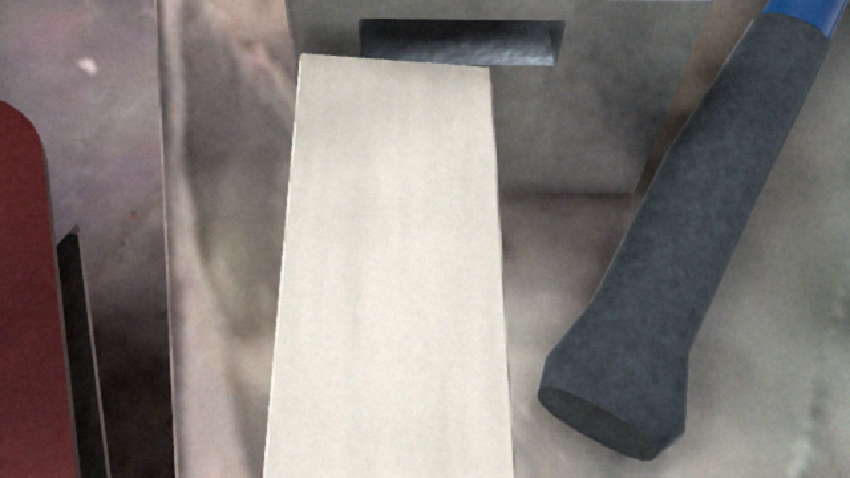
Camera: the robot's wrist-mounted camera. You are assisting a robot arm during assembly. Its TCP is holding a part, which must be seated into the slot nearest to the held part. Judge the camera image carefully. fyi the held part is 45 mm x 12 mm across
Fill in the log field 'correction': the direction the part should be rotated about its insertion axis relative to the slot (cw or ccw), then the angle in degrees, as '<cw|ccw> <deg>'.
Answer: ccw 5.0

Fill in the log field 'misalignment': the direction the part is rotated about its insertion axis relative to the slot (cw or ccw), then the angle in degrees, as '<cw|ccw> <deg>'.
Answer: cw 5.0

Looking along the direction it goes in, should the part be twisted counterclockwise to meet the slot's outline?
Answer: Yes.

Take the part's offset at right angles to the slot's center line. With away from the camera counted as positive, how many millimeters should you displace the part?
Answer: -5.1 mm

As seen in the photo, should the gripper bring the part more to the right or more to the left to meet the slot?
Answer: It should bring it more to the right.

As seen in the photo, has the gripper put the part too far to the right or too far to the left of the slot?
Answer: It has put it too far to the left.

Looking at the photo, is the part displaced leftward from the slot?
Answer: Yes
